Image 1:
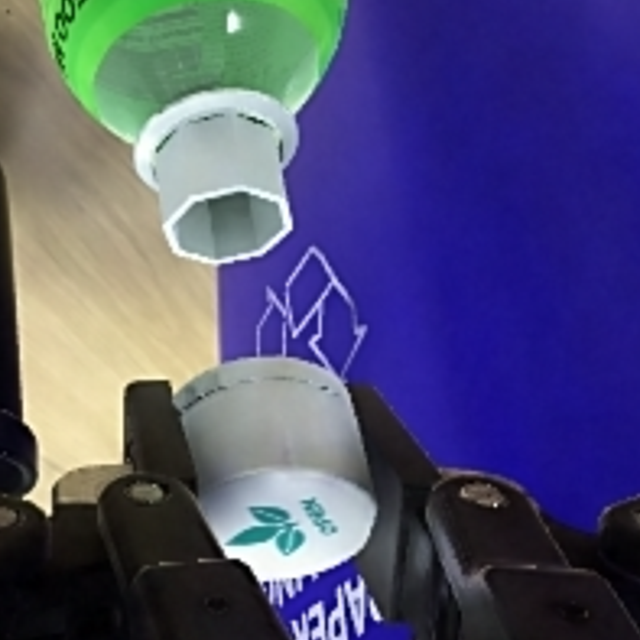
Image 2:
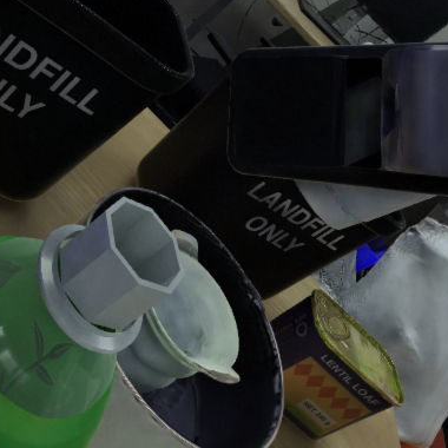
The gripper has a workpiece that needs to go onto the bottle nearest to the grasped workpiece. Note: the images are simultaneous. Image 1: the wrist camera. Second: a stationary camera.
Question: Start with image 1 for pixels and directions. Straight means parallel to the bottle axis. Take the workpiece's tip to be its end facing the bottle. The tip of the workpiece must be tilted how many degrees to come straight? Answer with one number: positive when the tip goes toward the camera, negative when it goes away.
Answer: +13°
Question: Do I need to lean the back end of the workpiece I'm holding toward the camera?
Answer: No.
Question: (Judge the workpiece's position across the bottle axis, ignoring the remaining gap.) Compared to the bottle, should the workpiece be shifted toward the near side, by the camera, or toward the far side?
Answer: Toward the far side, 6 mm.
